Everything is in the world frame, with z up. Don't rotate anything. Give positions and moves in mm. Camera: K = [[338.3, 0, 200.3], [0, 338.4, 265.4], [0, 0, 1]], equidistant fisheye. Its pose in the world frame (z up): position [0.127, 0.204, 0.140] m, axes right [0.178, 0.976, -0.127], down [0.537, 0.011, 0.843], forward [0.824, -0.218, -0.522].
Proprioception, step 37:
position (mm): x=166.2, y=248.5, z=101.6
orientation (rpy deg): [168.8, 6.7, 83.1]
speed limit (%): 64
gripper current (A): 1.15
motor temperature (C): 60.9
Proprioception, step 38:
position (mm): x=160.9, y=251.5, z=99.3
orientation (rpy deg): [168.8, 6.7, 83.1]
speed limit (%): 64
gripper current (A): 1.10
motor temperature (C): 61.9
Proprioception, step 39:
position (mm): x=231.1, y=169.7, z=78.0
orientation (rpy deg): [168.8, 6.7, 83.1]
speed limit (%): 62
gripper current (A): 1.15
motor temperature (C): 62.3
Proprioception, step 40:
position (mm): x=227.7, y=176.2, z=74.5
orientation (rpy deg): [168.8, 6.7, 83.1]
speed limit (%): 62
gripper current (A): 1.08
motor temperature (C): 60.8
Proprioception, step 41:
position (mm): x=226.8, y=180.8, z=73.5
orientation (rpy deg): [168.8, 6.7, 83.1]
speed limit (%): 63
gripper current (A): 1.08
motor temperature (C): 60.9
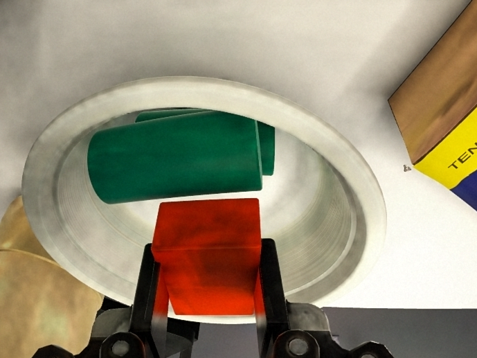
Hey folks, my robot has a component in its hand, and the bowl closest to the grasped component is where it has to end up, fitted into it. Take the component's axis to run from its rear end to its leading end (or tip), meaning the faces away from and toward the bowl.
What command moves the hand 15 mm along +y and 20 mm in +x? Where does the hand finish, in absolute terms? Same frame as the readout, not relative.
x=246.8, y=195.8, z=73.5
